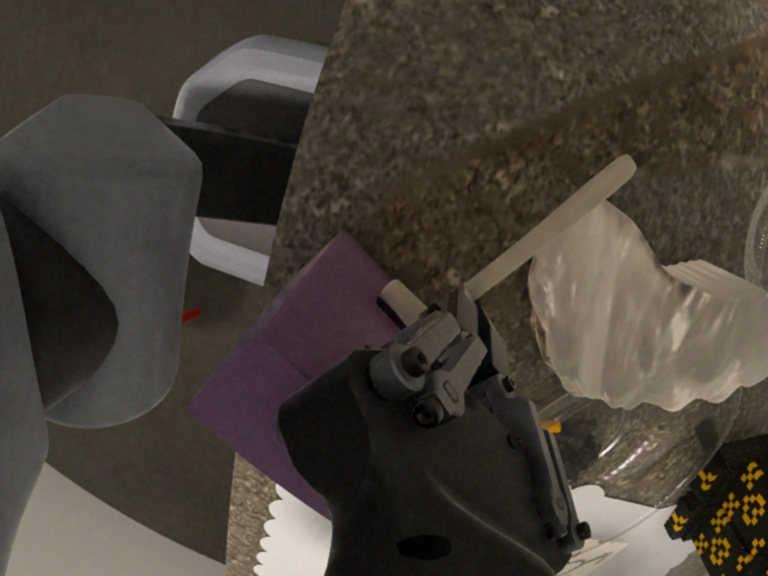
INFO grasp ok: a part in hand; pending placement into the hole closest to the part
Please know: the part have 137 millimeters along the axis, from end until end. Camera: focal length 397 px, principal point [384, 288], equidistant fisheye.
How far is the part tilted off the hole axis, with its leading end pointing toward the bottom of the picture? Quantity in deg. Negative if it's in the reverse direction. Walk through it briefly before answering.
Leading end at [414, 334]
50 mm back along its center line: [496, 272]
If it were straight, that would be at [495, 270]
The difference has a component of 1.8 px toward the bottom of the picture
At about 2.15 px/mm, that's 1.8 / 2.15 = 0.8 mm
Its rear end leans asin(0.8 / 50) = 1° that way, so its leading end points toward the top of the picture
Final answer: -1

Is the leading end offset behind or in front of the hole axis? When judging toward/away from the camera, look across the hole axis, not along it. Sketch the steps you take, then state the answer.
Leading end at [414, 334], hole at [412, 335]
Gap along the axis ≈ 4.9 mm
Pushed straight in, it lands at [407, 339]
Its miss has a component of 6.8 px toward the viewer
Scale that way ≈ 0.64 px/mm
Offset = 6.8 / 0.64 = 10.6 mm
Final answer: in front
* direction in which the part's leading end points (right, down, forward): [-0.74, 0.60, 0.29]
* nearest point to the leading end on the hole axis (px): [419, 330]
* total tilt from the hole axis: 1°
